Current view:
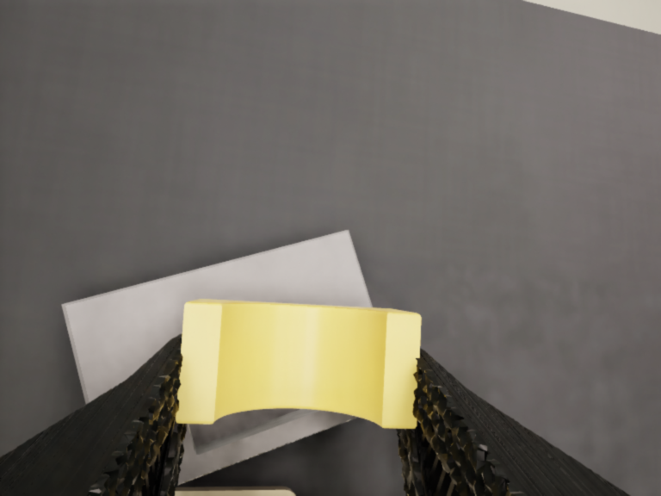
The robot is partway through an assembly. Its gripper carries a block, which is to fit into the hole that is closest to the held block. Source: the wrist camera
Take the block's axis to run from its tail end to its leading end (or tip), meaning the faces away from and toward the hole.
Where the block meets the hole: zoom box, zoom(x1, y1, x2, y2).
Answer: zoom(40, 116, 420, 496)
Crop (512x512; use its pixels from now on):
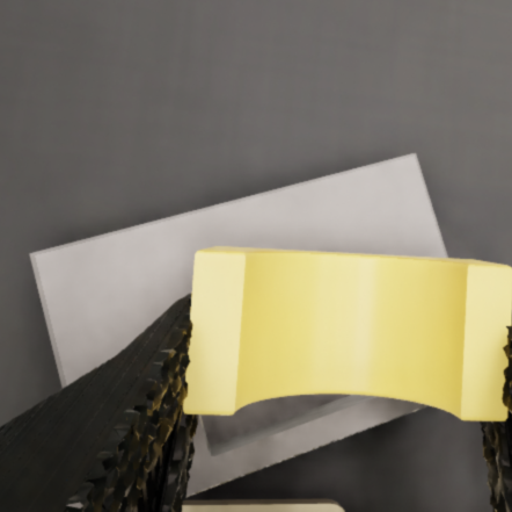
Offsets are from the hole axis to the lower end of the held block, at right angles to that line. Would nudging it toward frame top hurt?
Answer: Yes
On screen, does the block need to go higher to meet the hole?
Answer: No
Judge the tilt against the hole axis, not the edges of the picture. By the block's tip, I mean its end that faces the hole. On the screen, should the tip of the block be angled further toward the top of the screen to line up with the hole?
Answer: No
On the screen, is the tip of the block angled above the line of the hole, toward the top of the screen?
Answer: Yes
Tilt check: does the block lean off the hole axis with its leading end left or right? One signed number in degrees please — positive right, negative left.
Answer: 6.9
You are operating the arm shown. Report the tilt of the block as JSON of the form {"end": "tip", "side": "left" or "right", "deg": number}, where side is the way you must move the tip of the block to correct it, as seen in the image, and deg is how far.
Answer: {"end": "tip", "side": "left", "deg": 6.9}
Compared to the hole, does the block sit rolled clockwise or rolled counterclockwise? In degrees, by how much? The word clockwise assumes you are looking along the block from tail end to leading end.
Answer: Clockwise, 19.3 degrees
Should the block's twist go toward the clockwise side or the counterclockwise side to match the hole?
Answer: counterclockwise
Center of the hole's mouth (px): [313, 354]
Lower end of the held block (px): [343, 318]
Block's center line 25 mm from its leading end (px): [353, 335]
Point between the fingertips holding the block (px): [347, 318]
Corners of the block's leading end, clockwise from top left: [212, 245], [476, 259], [470, 389], [202, 382]
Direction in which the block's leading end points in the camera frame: [-0.13, 0.07, 0.99]
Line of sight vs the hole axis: 9.1 degrees
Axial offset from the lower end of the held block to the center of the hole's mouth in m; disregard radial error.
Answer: Unclear when looking along the axis: about 0.0140 to 0.0330 m. A side view would settle it.
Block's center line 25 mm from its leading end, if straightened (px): [369, 318]
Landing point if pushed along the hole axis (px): [325, 319]
